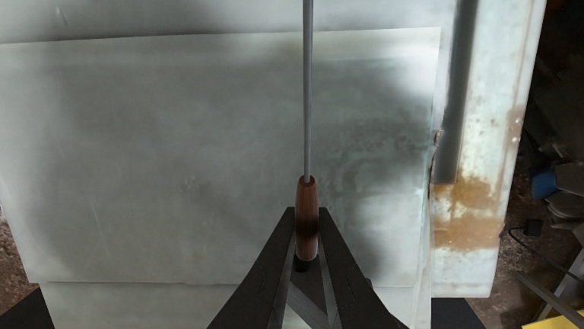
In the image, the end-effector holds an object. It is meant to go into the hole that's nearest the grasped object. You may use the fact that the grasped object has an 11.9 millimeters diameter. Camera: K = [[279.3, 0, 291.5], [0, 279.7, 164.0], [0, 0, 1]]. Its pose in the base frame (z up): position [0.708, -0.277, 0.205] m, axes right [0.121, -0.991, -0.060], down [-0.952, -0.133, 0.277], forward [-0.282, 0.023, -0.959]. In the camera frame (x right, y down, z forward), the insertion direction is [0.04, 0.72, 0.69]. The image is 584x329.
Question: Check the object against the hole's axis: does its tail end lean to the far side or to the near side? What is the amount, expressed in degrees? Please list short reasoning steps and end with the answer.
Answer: Leading end at (306, 252)
50 mm back along its center line: (306, 207)
If it were straight, that would be at (306, 196)
The difference has a component of 10.2 px to the near side
At about 1.78 px/mm, that's 10.2 / 1.78 = 5.7 mm
Its tail end leans asin(5.7 / 50) = 7° that way, so its leading end points to the far side
=> 7 deg to the near side
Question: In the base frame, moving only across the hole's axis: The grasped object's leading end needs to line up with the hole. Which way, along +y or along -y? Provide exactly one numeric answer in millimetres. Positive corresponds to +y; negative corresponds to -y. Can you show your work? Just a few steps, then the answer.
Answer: Move right ≈ -3.2 mm, along [0.14, -0.99, -0.03]
Move to the far side ≈ 0.0 mm, along [0.46, 0.09, -0.88]
y: -3.2 × -0.99 + 0.0 × 0.09 = 3.2 mm
=> 3.2
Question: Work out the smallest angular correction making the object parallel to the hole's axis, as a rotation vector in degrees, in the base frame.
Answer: [-1, 6, 0]
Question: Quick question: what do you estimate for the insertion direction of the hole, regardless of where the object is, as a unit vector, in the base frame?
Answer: [-0.88, -0.11, -0.47]
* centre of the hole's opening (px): (301, 262)
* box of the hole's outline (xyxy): [290, 252, 311, 272]
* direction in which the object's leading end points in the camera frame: [0.04, 0.63, 0.77]
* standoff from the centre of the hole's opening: 12.4 mm
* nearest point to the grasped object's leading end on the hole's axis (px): (300, 252)
